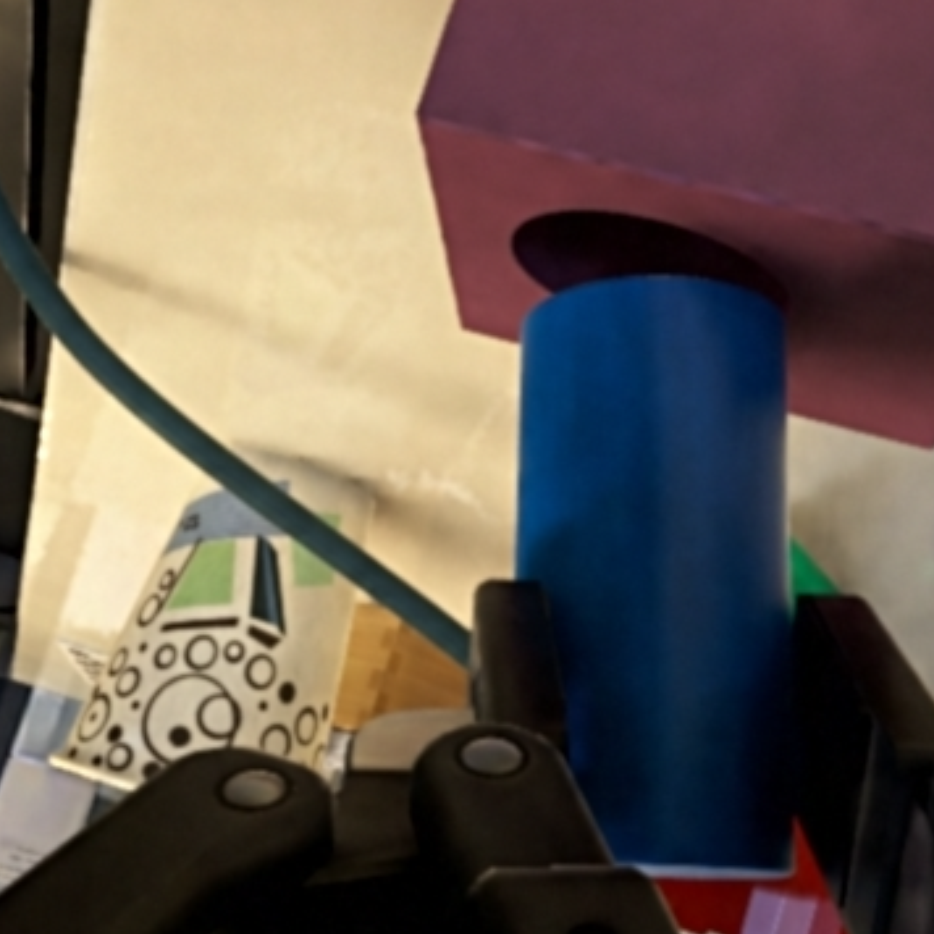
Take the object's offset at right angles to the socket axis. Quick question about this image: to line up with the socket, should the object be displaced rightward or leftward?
It should be displaced leftward.
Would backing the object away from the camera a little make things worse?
No
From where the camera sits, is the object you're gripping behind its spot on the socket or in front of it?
In front
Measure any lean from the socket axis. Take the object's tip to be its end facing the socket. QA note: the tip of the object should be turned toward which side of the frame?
Right
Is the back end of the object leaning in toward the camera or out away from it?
toward
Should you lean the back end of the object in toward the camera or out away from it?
away
